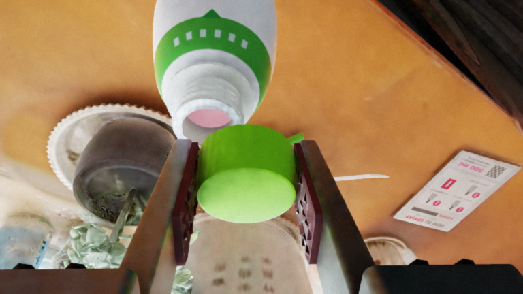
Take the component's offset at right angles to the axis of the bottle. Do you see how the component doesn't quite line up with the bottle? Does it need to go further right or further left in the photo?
It needs to go further left.
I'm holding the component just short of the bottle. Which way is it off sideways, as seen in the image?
Right.
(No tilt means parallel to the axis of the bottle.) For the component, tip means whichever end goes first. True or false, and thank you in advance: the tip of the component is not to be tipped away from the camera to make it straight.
False
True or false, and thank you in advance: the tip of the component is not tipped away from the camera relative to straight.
True
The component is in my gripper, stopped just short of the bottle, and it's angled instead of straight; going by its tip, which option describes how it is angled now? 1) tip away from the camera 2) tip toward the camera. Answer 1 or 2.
2
